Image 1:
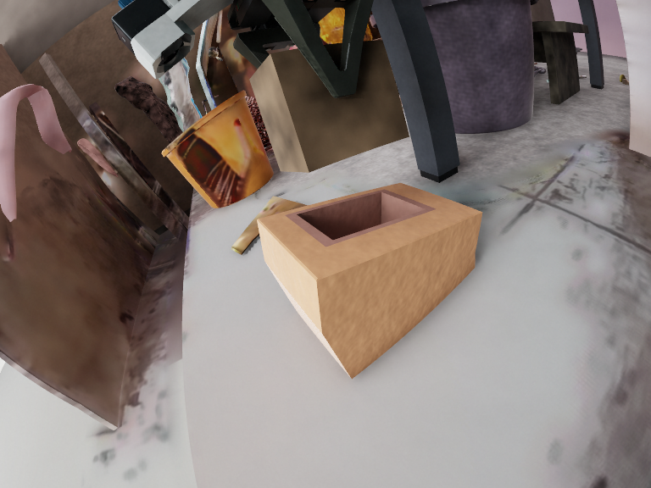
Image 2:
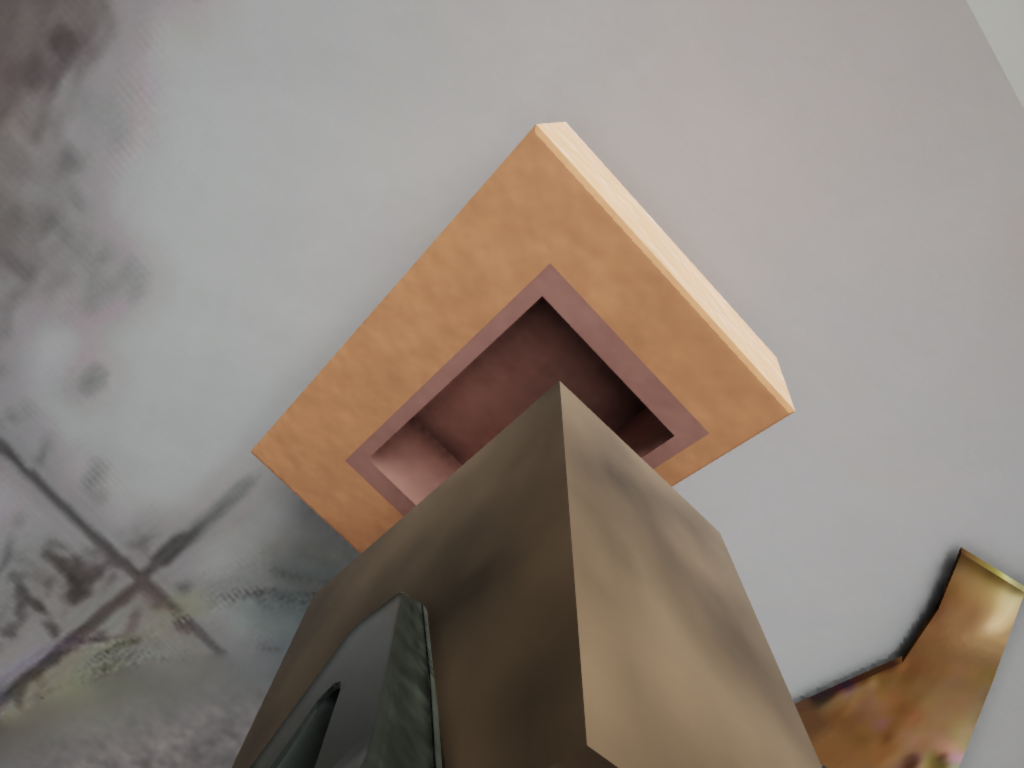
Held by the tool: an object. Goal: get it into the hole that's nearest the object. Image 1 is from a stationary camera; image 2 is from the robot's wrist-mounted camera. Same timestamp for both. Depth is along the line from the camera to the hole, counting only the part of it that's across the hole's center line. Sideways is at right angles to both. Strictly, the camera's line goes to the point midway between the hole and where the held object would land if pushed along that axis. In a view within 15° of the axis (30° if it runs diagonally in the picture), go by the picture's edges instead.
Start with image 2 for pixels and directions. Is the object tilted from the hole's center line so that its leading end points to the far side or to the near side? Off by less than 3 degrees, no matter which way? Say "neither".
Far side

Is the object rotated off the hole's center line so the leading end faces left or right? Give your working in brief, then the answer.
Leading end at [506, 565]
30 mm back along its center line: [498, 683]
If it were straight, that would be at [460, 679]
The difference has a component of 35.2 px right
At about 5.63 px/mm, that's 35.2 / 5.63 = 6.3 mm
Its rear end leans asin(6.3 / 30) = 12° that way, so its leading end points left
So: Left

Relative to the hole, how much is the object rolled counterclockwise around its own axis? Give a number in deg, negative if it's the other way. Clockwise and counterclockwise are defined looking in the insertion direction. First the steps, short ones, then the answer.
Across its leading end, its midline runs from [423, 499] to [581, 625]
Matched to the hole, that would run from [422, 499] to [582, 624]
So it's rolled about 1° clockwise
So: -1
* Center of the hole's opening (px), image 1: [362, 211]
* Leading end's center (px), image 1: [344, 152]
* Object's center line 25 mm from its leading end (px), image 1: [334, 118]
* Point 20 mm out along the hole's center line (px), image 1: [361, 184]
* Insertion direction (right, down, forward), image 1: [0.07, 0.88, 0.47]
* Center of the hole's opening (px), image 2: [506, 448]
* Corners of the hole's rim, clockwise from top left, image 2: [367, 459], [542, 296], [674, 436], [478, 565]
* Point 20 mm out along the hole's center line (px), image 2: [485, 487]
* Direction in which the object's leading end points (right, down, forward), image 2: [0.04, -0.42, 0.91]
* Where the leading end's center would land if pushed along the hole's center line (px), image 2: [546, 466]
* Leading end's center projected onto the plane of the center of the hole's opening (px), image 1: [346, 208]

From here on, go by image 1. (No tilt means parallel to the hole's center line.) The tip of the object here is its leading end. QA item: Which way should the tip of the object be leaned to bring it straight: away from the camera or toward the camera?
The tip should be leaned 2° away from the camera.
